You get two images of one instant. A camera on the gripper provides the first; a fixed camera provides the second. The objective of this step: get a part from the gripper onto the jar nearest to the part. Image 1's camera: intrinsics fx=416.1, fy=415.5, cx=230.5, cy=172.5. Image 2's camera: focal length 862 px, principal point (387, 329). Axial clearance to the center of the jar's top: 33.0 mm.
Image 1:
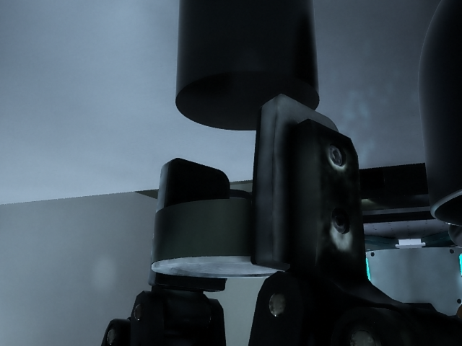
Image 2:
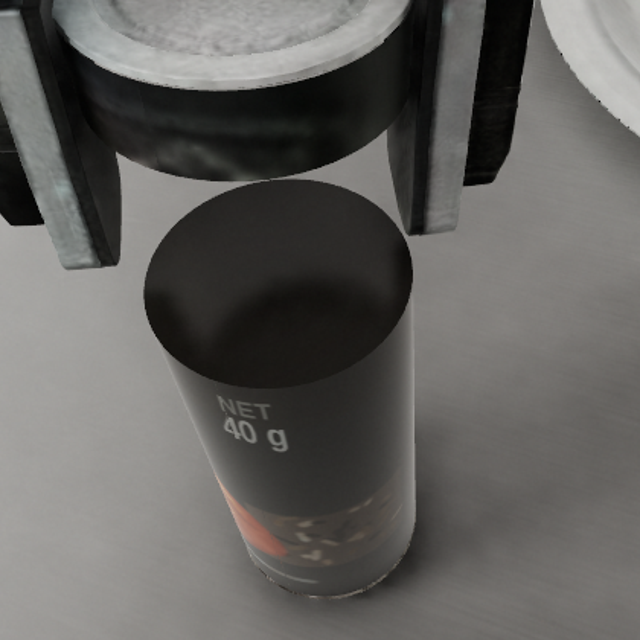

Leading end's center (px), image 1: (235, 219)
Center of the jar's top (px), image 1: (247, 105)
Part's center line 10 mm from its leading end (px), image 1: (235, 259)
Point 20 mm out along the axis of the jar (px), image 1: (247, 174)
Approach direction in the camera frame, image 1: [0.00, -0.97, 0.25]
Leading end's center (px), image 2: (247, 70)
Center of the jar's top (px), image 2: (278, 274)
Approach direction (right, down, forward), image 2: [0.03, 0.58, 0.81]
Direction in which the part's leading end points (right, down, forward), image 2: [-0.01, 0.62, 0.78]
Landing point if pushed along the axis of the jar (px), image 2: (282, 247)
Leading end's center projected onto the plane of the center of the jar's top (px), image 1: (235, 99)
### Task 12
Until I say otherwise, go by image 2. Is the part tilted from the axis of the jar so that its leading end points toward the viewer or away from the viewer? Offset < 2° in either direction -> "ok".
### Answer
Toward
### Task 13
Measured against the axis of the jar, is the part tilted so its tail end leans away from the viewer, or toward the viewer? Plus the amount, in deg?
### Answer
3° away
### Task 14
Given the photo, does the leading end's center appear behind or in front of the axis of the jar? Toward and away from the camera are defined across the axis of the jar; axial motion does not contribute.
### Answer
Behind
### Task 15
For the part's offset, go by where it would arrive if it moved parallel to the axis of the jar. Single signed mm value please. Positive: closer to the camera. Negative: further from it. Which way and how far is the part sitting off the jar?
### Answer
-5.0
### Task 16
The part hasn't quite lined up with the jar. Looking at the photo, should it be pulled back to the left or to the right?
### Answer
It should be pulled back to the left.
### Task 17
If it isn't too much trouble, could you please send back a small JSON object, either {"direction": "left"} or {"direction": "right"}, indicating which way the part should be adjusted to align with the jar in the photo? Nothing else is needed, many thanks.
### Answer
{"direction": "left"}
